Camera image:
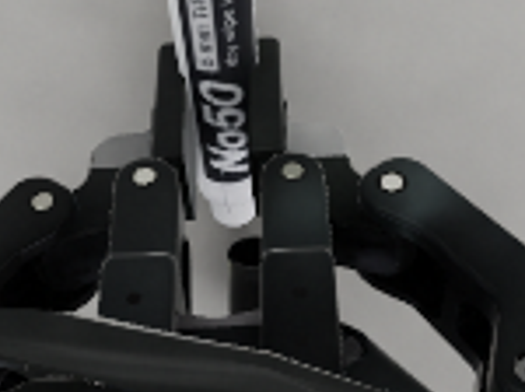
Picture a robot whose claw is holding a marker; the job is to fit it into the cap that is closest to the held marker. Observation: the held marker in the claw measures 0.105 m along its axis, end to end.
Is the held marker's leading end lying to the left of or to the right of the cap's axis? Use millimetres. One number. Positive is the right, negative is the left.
-4.3
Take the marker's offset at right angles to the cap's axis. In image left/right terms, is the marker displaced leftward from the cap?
Yes
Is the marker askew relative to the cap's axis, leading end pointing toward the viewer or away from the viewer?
away
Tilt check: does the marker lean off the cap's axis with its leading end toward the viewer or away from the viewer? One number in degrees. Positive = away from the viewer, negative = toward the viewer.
+19
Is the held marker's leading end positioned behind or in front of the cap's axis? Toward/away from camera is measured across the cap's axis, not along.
in front
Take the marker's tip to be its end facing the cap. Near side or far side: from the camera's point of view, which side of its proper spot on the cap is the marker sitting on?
Near side
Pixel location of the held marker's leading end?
(234, 208)
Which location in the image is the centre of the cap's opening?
(254, 251)
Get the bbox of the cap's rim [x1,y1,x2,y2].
[231, 237, 277, 266]
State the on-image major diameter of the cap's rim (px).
46 px
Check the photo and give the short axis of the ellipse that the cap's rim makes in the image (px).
28 px
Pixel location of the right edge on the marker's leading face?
(256, 206)
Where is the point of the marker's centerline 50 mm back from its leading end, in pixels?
(220, 84)
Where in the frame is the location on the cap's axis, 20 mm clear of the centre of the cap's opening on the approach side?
(249, 196)
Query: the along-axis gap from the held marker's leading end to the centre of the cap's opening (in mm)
18.7 mm
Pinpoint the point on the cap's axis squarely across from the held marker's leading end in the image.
(249, 200)
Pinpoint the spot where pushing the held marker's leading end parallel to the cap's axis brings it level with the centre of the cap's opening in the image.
(239, 259)
